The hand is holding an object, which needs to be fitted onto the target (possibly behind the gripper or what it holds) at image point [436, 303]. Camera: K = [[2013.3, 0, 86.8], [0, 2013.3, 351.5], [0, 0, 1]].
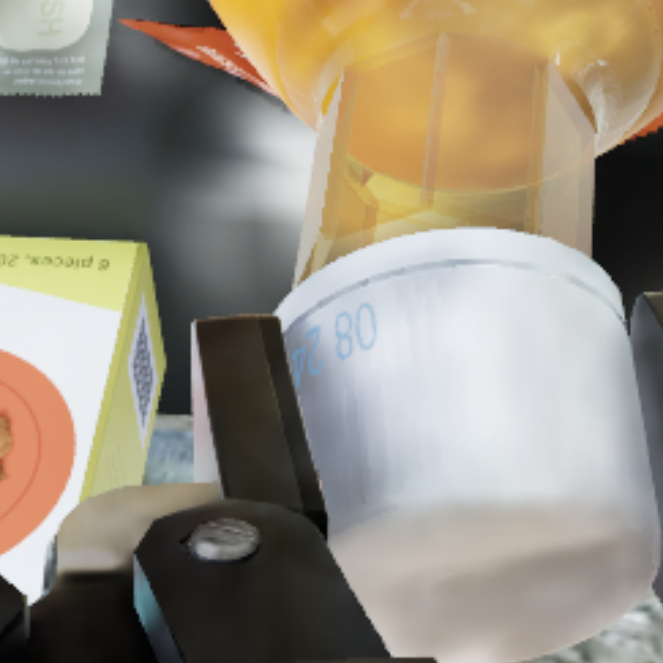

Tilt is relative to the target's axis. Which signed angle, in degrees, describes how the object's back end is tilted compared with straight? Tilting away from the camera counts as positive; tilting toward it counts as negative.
+4°
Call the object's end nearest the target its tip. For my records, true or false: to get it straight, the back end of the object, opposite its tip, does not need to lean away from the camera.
True
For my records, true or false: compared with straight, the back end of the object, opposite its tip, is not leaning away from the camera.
False
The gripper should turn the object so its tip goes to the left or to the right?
So the tip goes to the right.
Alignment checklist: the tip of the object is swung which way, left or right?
left
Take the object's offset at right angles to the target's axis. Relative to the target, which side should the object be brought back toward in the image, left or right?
Left
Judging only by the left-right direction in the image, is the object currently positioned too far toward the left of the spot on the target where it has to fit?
No
